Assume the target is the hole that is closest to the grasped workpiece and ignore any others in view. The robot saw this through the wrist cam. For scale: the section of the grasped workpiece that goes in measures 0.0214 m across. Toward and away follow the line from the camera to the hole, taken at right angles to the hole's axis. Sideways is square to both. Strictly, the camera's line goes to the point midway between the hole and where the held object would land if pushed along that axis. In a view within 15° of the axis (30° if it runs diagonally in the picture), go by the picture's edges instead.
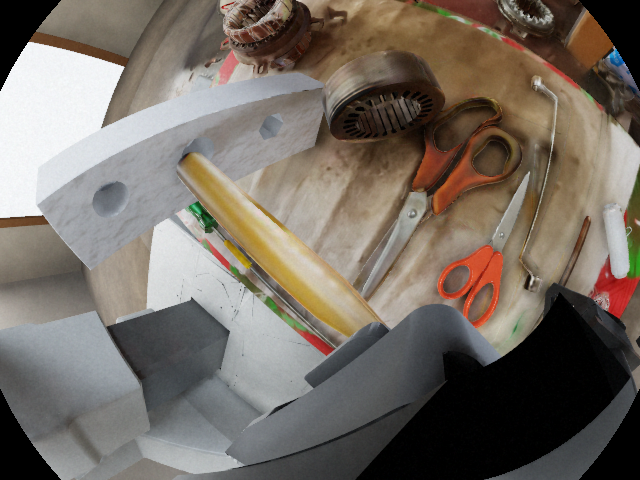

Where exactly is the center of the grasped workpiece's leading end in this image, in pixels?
(188, 164)

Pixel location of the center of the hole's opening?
(198, 154)

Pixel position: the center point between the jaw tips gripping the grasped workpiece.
(407, 348)

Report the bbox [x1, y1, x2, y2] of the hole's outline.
[181, 136, 214, 171]

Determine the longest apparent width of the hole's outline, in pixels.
39 px

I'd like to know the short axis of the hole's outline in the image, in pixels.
27 px

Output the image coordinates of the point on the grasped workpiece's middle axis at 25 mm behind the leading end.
(207, 184)

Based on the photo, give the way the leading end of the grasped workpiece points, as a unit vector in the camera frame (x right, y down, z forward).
[-0.73, -0.64, 0.23]

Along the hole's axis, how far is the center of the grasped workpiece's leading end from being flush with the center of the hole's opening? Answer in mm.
7 mm

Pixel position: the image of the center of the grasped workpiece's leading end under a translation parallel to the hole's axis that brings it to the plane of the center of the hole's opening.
(184, 159)

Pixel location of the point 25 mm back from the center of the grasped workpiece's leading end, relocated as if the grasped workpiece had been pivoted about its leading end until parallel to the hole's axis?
(206, 184)

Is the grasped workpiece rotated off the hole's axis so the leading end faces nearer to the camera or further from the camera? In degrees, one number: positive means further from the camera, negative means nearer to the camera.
-1

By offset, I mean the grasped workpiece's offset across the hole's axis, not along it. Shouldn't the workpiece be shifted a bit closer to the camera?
No

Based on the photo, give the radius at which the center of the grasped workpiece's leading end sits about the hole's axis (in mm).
11 mm
